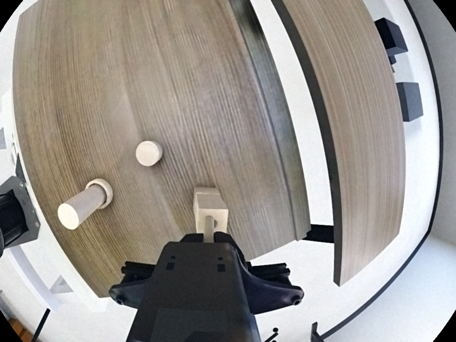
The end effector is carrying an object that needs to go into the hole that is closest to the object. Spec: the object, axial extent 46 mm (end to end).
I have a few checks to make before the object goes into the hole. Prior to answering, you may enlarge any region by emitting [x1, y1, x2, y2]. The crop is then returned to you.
[160, 180, 260, 280]
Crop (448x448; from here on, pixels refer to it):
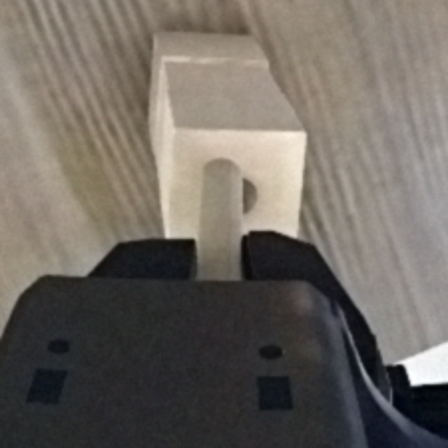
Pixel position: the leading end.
(221, 174)
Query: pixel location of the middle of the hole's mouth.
(235, 196)
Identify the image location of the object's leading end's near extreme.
(215, 157)
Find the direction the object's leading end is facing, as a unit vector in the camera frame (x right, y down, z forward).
[-0.08, -0.26, 0.96]
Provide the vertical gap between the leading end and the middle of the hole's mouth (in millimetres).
2.8 mm
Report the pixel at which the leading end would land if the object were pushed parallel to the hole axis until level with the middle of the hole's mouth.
(219, 169)
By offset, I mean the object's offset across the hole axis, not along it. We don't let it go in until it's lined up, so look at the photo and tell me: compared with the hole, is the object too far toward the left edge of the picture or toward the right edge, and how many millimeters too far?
Toward the left edge, 1.5 mm
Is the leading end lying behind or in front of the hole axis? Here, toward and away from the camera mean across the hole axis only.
in front
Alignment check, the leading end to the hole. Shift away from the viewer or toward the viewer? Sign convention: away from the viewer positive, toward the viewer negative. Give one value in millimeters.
+7.5
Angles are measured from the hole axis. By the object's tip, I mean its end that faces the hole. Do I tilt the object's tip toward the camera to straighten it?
No.
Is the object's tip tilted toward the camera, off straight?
Yes.
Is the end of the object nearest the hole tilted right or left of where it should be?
right
